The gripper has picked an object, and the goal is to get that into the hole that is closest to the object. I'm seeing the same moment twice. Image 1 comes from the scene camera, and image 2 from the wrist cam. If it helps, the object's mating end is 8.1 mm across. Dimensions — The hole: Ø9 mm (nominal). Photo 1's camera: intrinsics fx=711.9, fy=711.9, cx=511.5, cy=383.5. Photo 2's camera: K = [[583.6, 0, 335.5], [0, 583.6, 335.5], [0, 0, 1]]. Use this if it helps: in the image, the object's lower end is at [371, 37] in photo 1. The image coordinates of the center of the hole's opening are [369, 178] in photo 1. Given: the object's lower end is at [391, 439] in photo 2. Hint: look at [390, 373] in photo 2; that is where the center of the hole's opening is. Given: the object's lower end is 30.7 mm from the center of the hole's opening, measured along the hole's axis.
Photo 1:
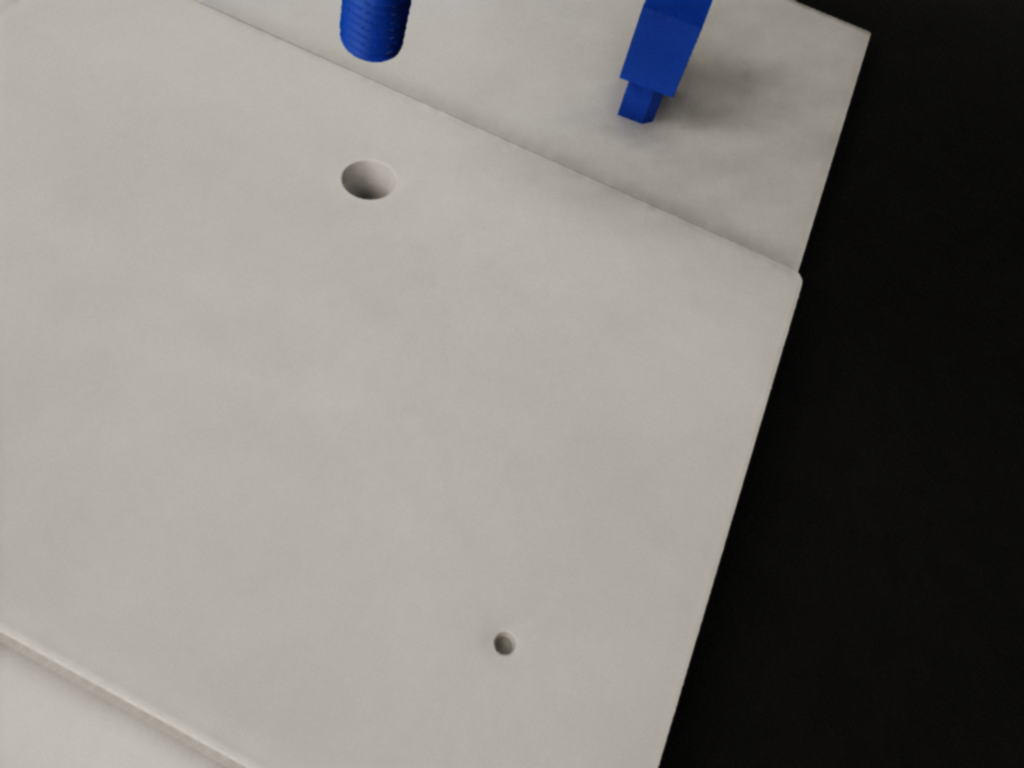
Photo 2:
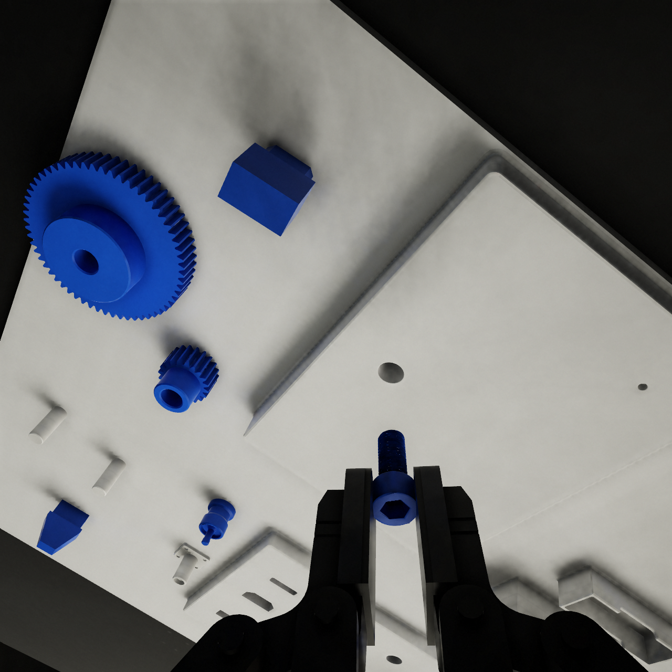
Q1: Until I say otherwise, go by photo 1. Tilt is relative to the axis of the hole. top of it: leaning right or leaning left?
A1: right
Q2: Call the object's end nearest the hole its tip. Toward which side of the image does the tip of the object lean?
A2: Left
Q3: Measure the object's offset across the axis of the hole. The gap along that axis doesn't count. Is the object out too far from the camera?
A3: No
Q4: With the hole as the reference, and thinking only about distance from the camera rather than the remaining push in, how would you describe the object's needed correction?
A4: Further from the camera
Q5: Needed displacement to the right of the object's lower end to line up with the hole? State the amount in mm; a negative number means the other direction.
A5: -0.6
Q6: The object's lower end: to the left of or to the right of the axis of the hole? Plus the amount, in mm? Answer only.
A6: right, 0.6 mm
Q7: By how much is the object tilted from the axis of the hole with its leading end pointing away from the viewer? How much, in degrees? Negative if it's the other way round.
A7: 12
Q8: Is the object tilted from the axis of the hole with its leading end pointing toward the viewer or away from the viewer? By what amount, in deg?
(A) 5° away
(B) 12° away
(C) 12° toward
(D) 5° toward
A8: B
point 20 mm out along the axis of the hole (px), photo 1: [367, 77]
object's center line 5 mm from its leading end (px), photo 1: [375, 6]
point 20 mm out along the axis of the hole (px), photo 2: [379, 412]
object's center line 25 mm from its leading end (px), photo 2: [394, 501]
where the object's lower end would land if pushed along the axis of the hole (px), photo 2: [407, 375]
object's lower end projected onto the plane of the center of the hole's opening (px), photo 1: [373, 205]
